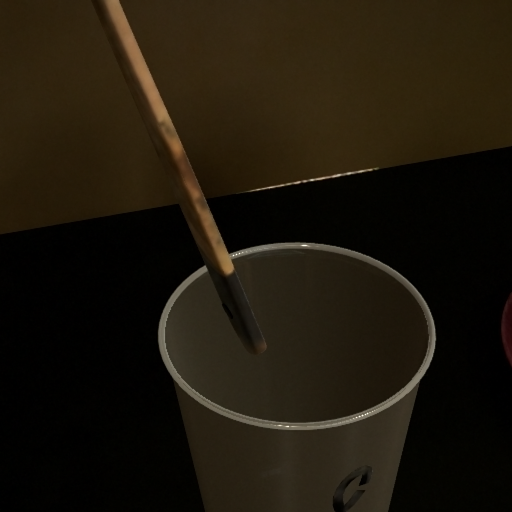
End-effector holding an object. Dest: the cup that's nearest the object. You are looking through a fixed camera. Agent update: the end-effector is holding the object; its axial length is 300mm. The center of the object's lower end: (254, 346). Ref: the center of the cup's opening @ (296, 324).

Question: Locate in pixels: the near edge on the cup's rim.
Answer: (299, 422)

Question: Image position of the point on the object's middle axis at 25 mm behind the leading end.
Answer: (235, 299)

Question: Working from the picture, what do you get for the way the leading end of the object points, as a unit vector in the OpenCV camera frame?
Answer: [0.25, 0.67, 0.70]

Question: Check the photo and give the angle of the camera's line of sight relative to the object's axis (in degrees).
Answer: 41

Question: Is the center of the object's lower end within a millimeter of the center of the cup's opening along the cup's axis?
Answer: yes

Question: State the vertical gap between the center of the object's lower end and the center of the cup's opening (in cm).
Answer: 0.08

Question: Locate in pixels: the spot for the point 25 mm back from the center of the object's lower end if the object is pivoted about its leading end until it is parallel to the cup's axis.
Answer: (252, 290)

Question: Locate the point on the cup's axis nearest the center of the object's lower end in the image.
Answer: (296, 322)

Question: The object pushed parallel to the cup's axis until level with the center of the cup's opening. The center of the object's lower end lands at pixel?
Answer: (254, 348)

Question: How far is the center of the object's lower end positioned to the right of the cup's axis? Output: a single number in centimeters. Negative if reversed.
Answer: -1.46

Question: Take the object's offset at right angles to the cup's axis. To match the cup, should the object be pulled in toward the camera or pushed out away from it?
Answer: Pushed out

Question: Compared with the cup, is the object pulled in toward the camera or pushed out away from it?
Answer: Pulled in

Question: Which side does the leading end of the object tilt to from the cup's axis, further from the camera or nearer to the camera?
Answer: further

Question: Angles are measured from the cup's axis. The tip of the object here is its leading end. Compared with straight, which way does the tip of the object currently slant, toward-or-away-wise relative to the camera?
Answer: Away from the camera

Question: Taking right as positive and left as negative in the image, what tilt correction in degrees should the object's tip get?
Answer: -13°

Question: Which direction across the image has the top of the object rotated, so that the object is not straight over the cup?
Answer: Left

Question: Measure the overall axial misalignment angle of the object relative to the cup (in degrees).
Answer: 16
